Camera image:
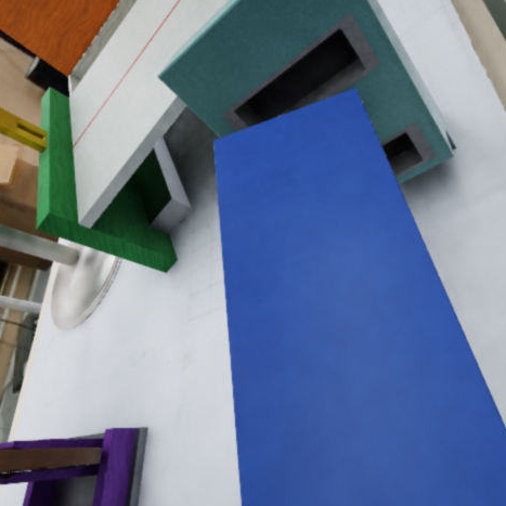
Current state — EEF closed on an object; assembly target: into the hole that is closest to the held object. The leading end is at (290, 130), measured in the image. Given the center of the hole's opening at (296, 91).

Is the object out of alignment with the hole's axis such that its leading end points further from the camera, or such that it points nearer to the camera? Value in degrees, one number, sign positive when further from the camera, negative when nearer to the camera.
-5

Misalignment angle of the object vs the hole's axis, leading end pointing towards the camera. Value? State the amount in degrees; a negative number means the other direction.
5

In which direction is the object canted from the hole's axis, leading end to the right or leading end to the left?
left

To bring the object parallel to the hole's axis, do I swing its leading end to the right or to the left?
right

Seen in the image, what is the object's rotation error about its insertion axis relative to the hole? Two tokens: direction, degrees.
clockwise 21

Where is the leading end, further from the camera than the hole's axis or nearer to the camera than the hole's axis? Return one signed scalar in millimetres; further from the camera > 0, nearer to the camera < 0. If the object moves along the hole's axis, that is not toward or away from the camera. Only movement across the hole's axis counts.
0
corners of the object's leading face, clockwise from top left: (212, 140), (356, 86), (363, 121), (232, 168)
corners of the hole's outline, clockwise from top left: (233, 111), (340, 27), (366, 69), (262, 141)
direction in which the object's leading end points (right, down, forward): [-0.21, -0.81, 0.55]
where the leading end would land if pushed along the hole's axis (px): (296, 91)
